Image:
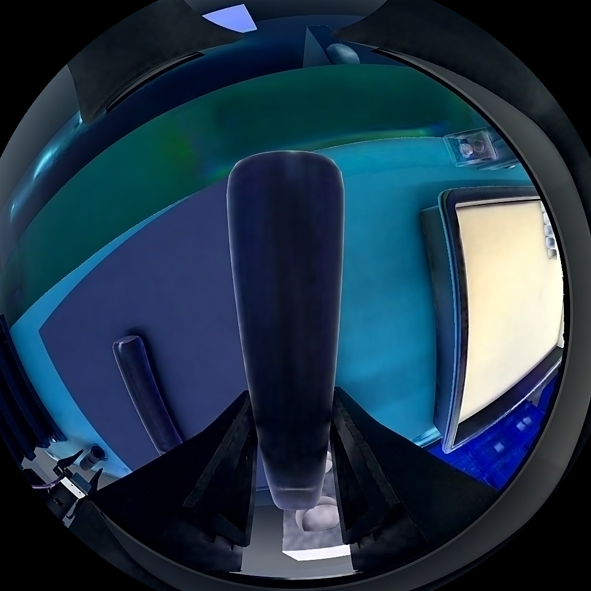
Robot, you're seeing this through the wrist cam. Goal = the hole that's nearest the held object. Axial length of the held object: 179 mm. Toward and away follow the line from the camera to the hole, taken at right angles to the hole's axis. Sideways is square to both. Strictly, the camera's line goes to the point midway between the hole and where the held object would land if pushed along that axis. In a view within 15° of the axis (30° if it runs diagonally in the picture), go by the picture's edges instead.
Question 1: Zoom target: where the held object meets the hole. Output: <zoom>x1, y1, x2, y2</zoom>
<zoom>150, 350, 390, 590</zoom>
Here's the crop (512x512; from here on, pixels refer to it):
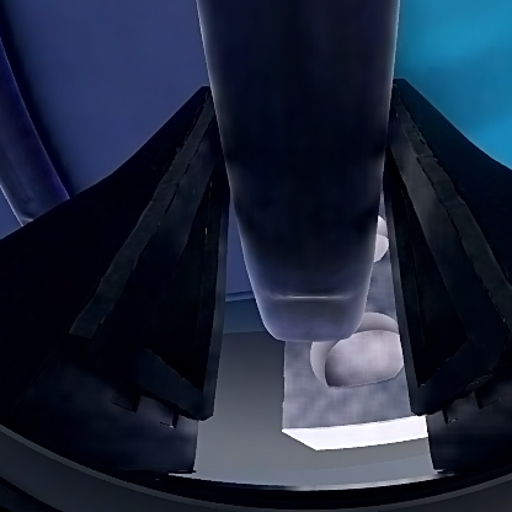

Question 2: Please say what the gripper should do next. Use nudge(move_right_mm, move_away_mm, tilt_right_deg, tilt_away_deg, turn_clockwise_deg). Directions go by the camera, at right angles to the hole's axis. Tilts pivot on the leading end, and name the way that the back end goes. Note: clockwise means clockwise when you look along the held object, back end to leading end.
nudge(3.9, -10.9, -10, 13, 0)
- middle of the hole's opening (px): (357, 350)
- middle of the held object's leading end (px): (312, 306)
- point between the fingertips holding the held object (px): (304, 107)
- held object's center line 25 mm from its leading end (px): (310, 277)
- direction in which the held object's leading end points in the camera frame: [0.02, 0.95, 0.31]
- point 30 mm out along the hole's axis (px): (336, 319)
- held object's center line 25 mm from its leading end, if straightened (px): (288, 270)
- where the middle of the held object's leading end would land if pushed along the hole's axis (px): (333, 335)
